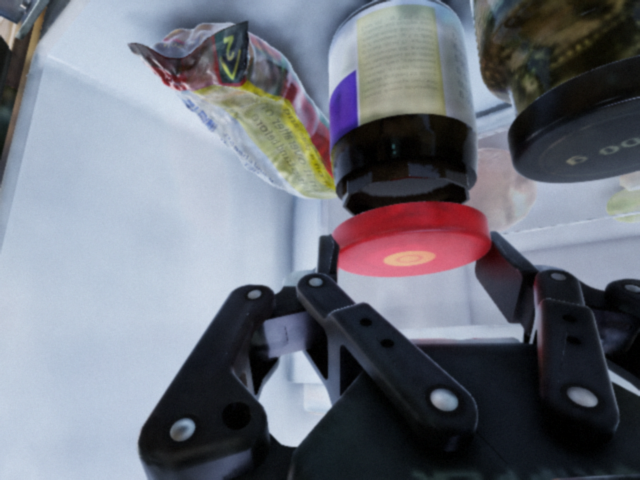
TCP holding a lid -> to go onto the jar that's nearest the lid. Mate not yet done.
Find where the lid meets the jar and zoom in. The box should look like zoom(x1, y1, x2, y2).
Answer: zoom(280, 80, 510, 310)
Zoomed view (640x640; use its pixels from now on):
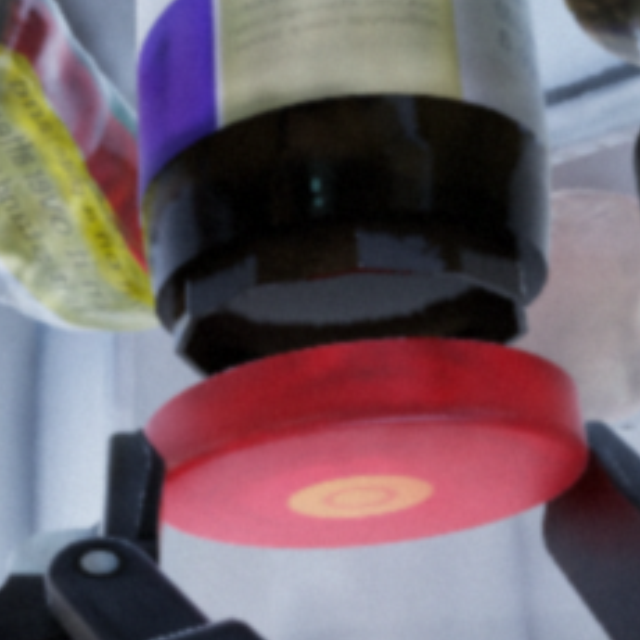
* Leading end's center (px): (351, 428)
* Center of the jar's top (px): (347, 342)
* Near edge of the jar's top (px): (342, 269)
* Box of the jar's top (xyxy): [177, 269, 527, 396]
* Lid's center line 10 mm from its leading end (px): (358, 491)
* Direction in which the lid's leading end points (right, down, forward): [-0.03, -0.94, 0.34]
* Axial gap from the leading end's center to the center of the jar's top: 18 mm
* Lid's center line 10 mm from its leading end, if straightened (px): (356, 492)
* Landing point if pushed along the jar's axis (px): (344, 317)
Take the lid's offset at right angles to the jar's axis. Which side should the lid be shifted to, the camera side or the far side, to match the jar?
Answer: The far side, 11 mm.
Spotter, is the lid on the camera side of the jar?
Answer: Yes
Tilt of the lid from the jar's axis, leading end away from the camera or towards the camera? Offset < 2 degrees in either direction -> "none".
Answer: Away
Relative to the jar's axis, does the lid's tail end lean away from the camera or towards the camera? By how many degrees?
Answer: Towards, 4 degrees
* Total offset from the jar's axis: 11 mm
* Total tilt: 4 degrees
